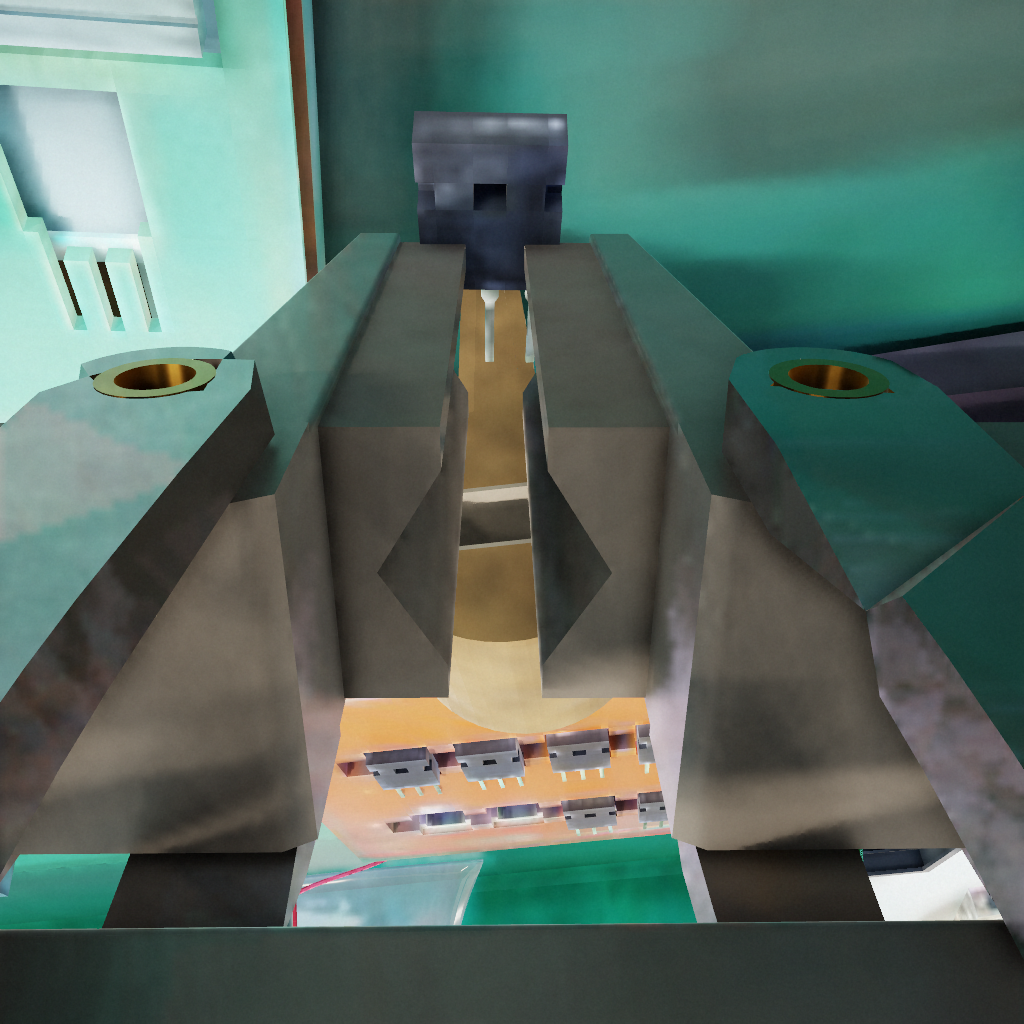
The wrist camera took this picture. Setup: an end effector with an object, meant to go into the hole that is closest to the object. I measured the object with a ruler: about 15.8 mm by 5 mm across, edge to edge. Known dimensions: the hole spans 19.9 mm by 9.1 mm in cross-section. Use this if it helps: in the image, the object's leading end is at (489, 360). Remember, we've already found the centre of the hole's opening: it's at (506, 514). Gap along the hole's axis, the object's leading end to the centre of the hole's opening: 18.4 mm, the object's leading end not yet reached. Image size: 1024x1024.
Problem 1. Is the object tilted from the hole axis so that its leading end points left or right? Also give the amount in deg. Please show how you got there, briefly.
Leading end at (489, 360)
30 mm back along its center line: (490, 180)
If it were straight, that would be at (456, 173)
The difference has a component of 31.7 px right
At about 9.2 px/mm, that's 31.7 / 9.2 = 3.4 mm
Its rear end leans asin(3.4 / 30) = 7° that way, so its leading end points left
=> Left, 7 deg

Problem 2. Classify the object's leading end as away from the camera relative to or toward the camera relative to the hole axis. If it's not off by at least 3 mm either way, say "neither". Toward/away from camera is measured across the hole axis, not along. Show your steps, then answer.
Leading end at (489, 360), hole at (506, 514)
Gap along the axis ≈ 18.4 mm
Pushed straight in, it lands at (504, 442)
Its miss has a component of 70.9 px away from the camera
Scale that way ≈ 5.47 px/mm
Offset = 70.9 / 5.47 = 13.0 mm
=> Away

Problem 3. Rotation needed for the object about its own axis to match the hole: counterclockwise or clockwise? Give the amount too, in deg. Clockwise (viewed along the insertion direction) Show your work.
Across its leading end, its midline runs from (445, 359) to (533, 360)
Matched to the hole, that would run from (445, 361) to (533, 358)
So it's rolled about 4° clockwise
=> Counterclockwise, 4 deg

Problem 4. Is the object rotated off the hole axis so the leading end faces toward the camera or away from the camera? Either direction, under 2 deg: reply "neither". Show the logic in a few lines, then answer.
If it were straight, the object would be seen about 43° from end-on
It's seen about 40° from end-on
Its rear end leans 43 - 40 = 3° toward the camera, so its leading end points away from the camera
=> Away
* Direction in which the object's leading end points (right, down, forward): [-0.02, 0.51, 0.86]
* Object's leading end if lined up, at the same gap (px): (491, 436)
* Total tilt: 8 deg
